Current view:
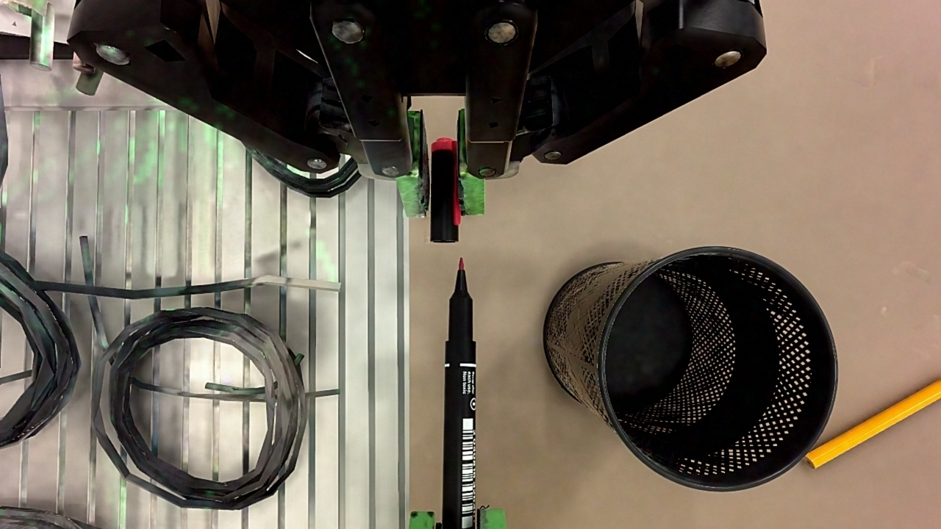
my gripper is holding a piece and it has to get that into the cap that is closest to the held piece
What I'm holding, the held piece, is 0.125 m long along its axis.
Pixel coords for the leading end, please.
(461,257)
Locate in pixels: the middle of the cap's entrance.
(444,241)
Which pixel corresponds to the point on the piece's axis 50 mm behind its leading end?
(460,398)
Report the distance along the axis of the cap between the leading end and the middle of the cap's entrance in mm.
6.1 mm
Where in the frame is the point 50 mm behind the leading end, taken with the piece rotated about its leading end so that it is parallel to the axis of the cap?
(461,394)
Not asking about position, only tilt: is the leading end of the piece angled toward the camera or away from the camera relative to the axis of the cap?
Away
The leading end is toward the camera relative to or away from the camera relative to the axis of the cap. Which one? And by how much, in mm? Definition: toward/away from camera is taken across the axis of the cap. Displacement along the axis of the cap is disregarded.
Can't tell exactly from this view: probably between 16.0 mm toward and 0.0 mm. I'd look again from closer, or from another side.
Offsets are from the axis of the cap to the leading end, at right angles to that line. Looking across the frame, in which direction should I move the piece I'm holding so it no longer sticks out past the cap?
To the left.
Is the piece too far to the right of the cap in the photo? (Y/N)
Y
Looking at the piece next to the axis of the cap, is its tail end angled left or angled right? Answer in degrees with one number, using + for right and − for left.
-1
